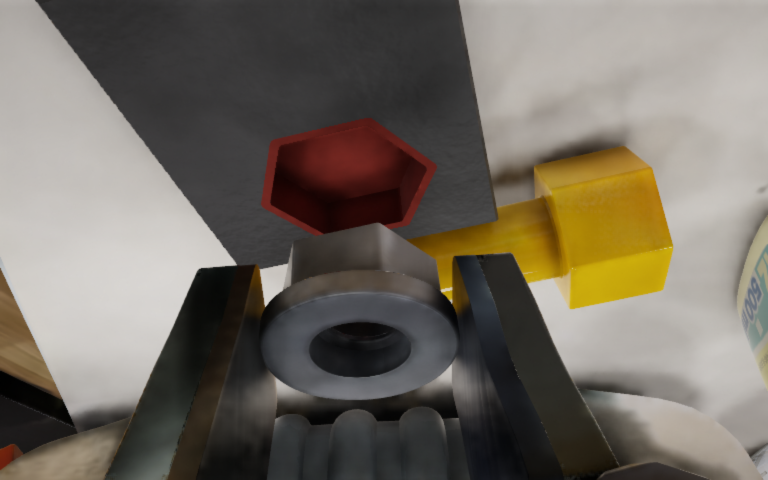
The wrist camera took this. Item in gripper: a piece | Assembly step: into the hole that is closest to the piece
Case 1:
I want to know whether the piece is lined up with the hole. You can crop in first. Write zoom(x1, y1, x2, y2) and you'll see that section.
zoom(130, 10, 560, 440)
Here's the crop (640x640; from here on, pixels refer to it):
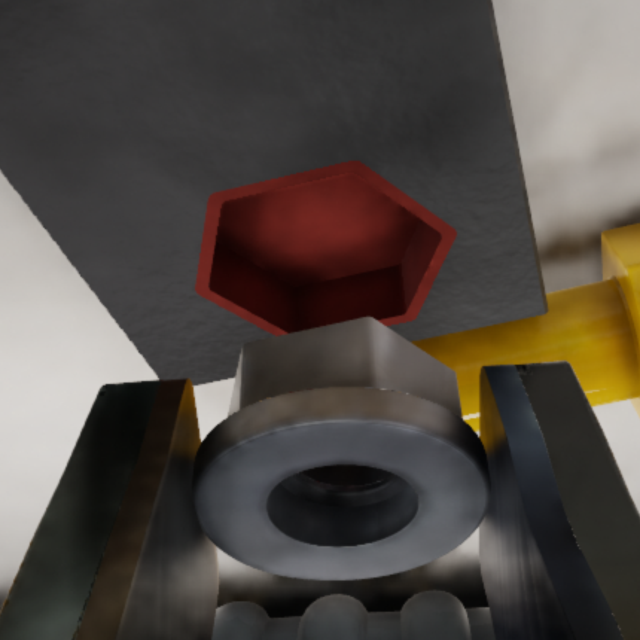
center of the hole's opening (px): (321, 262)
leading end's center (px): (337, 394)
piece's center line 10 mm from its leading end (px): (341, 489)
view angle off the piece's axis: 51°
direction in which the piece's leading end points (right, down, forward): [-0.06, -0.75, 0.66]
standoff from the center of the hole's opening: 1.8 cm
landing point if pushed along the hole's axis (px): (329, 243)
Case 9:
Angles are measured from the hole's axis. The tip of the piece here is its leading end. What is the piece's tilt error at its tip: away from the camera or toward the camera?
The tip is off by 5° away from the camera.
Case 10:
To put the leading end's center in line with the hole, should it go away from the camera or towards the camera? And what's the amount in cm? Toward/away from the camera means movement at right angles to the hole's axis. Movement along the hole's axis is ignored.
0.3 cm away
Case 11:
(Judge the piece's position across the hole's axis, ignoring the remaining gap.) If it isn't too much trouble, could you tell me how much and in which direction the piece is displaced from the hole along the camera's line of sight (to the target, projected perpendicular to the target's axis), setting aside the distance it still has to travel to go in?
3 mm toward the camera
